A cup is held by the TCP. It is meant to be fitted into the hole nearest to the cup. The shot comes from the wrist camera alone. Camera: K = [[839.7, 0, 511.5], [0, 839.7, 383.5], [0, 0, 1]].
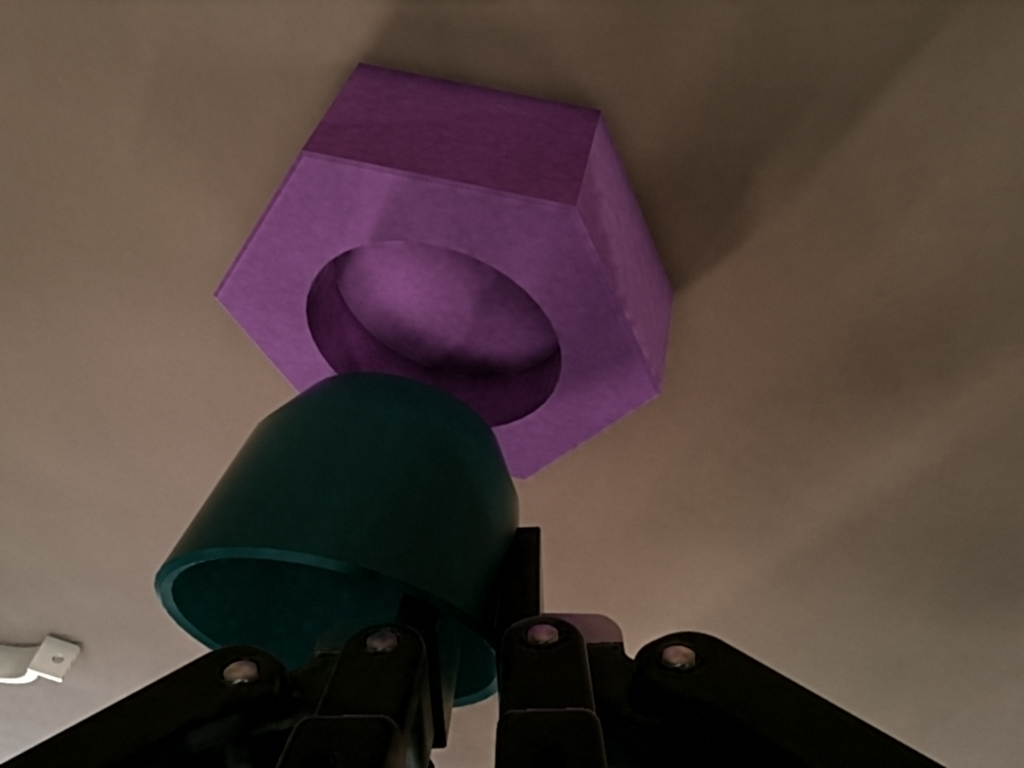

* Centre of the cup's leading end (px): (398, 440)
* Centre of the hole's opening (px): (432, 345)
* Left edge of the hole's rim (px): (306, 297)
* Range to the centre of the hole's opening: 18.7 cm
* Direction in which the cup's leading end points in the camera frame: [0.17, -0.76, 0.62]
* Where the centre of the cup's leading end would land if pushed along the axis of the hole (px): (427, 364)
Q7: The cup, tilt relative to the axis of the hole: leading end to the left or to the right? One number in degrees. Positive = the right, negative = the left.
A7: -2
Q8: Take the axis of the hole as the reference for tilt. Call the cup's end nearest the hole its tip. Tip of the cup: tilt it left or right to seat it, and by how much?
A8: Right by 2°
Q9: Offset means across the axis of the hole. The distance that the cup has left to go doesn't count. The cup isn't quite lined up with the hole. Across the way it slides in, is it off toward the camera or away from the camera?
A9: away
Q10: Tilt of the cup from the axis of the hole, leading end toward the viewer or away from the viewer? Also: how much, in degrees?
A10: Toward, 1 degree
